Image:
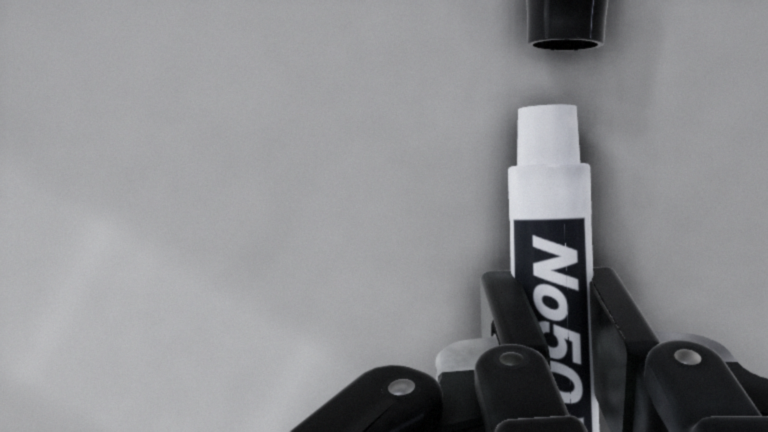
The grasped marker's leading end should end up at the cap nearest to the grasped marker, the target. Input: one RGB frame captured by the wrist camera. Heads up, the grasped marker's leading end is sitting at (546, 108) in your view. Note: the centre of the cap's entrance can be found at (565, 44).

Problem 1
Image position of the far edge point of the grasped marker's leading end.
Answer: (547, 111)

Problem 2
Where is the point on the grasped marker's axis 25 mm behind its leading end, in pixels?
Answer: (550, 227)

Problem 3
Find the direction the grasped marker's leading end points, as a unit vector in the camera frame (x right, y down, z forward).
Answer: [-0.03, -1.00, -0.02]

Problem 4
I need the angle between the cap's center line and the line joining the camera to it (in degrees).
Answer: 81

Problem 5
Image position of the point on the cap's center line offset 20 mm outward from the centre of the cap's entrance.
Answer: (560, 141)

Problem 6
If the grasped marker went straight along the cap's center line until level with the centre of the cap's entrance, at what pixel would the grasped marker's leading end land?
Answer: (549, 45)

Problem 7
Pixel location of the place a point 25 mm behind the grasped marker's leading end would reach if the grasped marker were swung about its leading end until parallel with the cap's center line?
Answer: (542, 226)

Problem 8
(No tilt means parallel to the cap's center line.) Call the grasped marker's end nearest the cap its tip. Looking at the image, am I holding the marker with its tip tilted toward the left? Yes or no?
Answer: Yes

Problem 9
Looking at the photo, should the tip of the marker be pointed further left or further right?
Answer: It should be pointed further right.

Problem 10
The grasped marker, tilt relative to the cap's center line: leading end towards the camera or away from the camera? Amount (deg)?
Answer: 1° away

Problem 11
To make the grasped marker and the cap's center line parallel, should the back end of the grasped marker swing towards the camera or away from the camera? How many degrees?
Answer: 1° away

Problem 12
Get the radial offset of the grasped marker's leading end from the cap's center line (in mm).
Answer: 3.1
